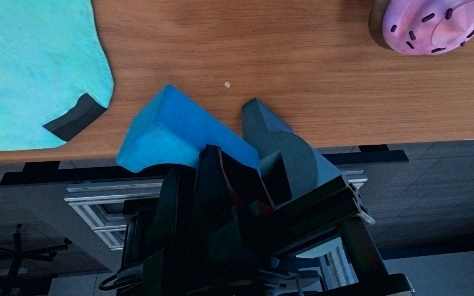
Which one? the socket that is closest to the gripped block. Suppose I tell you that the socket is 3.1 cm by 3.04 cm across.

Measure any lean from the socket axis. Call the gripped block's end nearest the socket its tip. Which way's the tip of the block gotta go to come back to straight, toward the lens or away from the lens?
Away

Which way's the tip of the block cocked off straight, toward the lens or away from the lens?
Toward

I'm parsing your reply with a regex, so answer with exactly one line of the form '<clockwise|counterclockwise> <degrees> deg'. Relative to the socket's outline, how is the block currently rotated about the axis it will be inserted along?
counterclockwise 4.6 deg

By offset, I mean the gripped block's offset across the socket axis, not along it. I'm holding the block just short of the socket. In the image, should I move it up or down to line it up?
up

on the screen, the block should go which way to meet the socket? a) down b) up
b

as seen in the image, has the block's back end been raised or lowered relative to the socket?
it's been raised.

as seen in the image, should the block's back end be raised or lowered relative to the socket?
it should be lowered.
